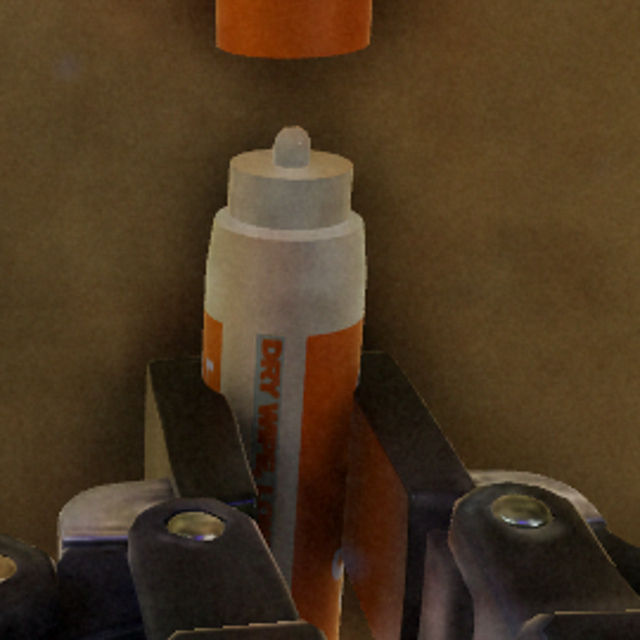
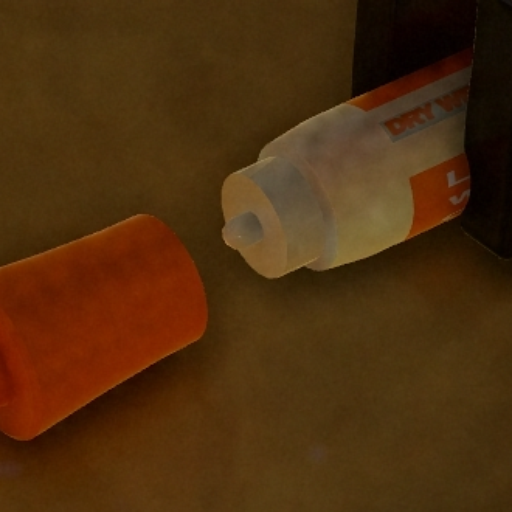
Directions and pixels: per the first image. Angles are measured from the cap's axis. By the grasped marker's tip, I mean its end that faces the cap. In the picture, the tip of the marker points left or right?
right
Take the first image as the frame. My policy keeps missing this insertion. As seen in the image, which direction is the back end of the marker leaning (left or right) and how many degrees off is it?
Left, 2 degrees
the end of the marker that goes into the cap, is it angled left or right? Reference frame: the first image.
right
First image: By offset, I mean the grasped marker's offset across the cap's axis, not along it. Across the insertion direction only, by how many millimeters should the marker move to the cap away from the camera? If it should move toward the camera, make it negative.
+1.6 mm
